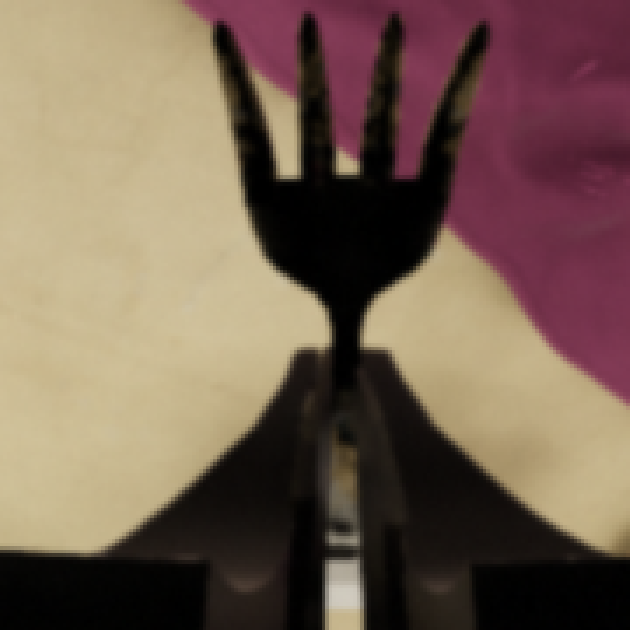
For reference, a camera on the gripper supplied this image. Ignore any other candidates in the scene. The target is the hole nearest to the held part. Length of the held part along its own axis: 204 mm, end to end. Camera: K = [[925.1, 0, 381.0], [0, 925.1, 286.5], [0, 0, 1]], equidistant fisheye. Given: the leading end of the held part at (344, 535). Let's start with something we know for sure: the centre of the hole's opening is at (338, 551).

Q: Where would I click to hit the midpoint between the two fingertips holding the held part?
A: (345, 335)
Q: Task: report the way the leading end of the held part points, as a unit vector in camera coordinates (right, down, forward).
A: [-0.04, 0.46, 0.89]
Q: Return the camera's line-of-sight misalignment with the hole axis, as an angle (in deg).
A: 14°
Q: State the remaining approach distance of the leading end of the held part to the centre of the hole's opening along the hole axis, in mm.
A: Unclear from nearly end-on: probably 0 to 4 mm. A look from the side would help.
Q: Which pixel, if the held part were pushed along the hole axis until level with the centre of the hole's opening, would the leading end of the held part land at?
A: (344, 535)
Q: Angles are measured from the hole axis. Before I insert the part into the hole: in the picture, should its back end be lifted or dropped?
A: Lifted
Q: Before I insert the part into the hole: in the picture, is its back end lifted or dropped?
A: Dropped
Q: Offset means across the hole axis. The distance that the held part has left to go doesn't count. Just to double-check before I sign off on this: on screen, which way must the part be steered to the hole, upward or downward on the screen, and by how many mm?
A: Downward, 4.8 mm
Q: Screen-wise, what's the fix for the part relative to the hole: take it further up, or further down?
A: Take it further down on the screen.
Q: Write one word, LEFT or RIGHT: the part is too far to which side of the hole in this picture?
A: RIGHT
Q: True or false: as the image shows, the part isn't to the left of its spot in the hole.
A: True
